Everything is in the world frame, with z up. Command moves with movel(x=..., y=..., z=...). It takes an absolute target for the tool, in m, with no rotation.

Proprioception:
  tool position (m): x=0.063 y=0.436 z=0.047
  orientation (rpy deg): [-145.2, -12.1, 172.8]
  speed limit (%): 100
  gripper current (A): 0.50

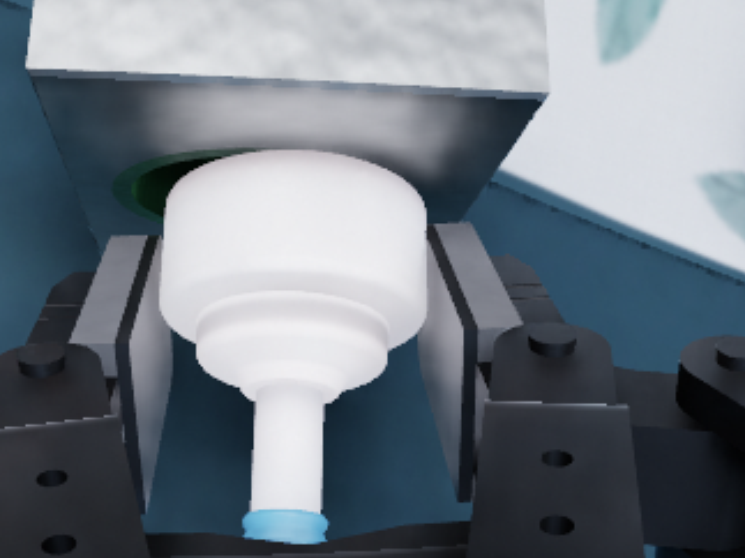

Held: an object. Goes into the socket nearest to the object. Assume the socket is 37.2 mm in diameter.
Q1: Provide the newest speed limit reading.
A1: 100%
